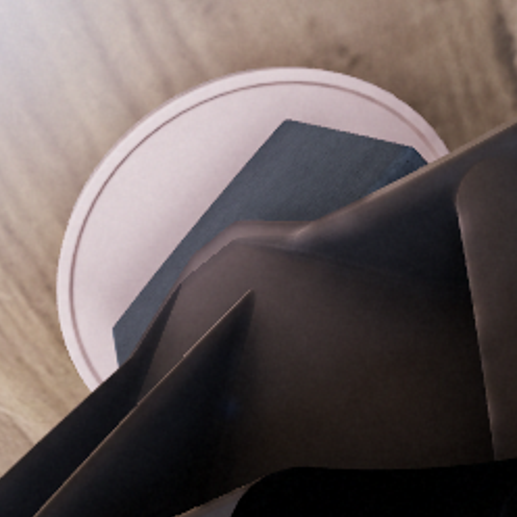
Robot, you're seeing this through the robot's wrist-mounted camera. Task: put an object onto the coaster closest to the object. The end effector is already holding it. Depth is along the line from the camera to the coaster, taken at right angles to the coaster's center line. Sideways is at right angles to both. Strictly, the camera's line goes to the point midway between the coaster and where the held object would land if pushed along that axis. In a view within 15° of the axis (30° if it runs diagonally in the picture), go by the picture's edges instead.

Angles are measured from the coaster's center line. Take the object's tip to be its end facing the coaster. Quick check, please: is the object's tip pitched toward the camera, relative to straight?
No
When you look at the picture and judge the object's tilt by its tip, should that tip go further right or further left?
The tip should go further right.
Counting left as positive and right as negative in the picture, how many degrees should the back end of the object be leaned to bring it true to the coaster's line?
5°
